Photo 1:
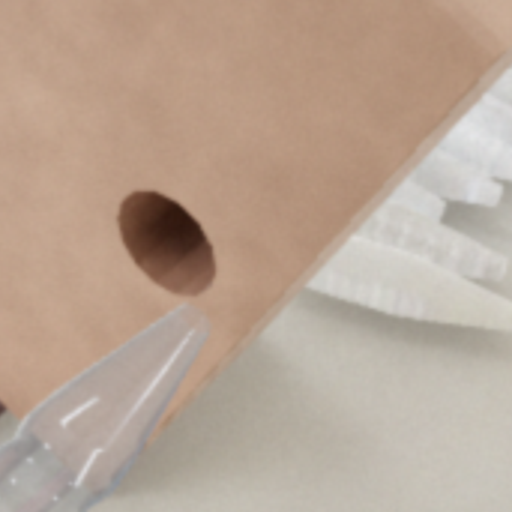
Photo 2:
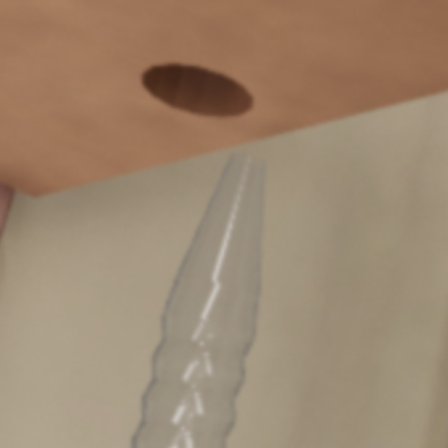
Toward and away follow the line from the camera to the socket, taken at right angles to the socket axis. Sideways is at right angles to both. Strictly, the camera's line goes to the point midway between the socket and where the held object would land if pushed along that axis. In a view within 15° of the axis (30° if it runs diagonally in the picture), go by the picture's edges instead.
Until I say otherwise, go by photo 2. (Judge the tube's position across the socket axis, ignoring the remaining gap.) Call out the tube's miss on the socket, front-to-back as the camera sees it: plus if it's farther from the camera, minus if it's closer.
+2.9 mm
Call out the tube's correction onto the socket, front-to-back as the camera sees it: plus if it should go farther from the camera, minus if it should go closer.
-2.9 mm
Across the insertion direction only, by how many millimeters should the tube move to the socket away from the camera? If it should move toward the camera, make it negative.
-2.9 mm
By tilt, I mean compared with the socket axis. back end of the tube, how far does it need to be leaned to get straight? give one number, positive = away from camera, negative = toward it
-5°
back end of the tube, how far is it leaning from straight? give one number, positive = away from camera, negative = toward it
+5°
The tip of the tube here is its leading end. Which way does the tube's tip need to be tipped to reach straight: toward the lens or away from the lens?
Away from the lens, by 5°.
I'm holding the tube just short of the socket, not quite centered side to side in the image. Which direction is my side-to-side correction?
Leftward.
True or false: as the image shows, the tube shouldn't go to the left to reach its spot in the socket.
False
